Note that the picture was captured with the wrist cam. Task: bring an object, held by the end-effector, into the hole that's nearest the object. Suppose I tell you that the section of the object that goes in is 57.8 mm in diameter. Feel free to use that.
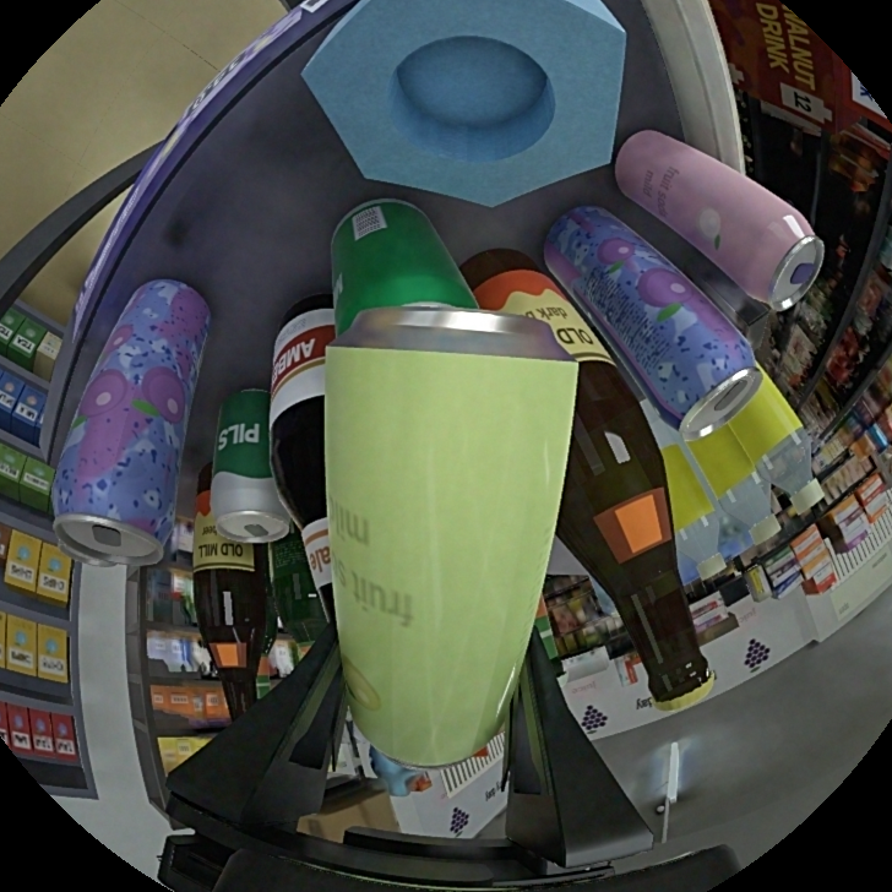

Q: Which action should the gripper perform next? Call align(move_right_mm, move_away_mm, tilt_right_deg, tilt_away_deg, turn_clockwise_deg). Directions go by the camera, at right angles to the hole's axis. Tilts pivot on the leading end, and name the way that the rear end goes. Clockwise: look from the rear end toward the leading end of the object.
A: align(1.0, 0.8, 0, -20, 0)

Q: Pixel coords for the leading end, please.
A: [454, 316]

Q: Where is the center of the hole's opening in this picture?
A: [470, 105]

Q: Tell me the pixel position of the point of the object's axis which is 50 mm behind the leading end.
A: [441, 516]

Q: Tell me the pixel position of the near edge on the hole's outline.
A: [474, 35]

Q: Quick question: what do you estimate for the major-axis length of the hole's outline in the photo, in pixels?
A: 170 px

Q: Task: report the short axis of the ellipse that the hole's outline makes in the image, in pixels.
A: 125 px

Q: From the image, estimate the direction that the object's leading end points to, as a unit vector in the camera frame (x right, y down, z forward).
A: [0.06, -0.98, -0.20]

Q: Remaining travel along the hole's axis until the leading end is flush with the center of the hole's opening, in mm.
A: 88 mm

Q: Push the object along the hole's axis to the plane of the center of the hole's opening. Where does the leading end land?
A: [467, 103]
